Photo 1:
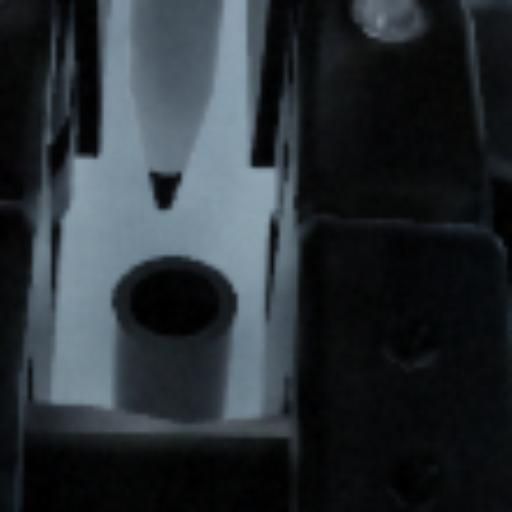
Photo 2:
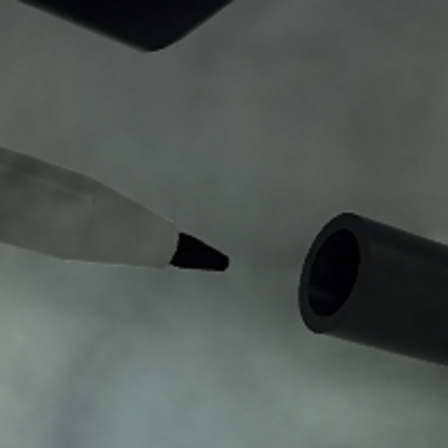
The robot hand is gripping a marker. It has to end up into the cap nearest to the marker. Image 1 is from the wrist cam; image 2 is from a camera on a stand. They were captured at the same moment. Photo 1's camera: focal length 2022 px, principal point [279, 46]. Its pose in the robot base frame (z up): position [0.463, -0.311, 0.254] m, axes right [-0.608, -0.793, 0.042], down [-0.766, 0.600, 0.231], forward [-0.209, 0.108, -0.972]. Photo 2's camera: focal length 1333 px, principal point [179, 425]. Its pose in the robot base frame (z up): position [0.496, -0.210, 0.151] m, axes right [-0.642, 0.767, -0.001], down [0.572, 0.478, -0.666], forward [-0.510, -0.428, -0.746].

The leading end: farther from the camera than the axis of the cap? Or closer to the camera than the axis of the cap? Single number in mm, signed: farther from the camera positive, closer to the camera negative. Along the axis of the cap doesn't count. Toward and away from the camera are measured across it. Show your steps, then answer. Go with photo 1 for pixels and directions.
Photo 1: leading end at [163, 208], cap at [174, 302]
Photo 2: leading end at [229, 264], cap at [333, 273]
Let g be the gap along the axis, d the offset away from photo 1's camera, and s the offset to the right in photo 1
s ≈ -1.6 mm
In photo 1 it looks 9.2 mm out along the axis: 0.67 g + 0.75 d = 9.2
In photo 2 it looks 2.2 mm across the axis (down is positive): 0.83 d - 0.56 s = 2.2
Solving: g = 12.0 mm, d = 1.6 mm
So: 1.6
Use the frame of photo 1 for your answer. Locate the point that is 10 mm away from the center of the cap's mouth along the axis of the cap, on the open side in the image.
[178, 234]
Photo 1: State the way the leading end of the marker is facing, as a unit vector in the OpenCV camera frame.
[-0.08, 0.75, 0.65]
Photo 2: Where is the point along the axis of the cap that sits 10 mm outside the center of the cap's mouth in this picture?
[251, 248]
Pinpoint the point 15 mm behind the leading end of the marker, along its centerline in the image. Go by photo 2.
[93, 223]
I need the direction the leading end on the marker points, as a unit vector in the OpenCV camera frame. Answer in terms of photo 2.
[0.88, 0.21, 0.43]
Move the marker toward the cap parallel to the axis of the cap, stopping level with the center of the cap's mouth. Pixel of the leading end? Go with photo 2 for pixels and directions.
[328, 294]
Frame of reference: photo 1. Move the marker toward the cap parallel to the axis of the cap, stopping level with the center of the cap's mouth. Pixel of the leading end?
[160, 290]
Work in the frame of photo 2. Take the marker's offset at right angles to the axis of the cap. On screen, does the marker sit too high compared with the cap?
No
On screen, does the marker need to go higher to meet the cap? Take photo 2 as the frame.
Yes
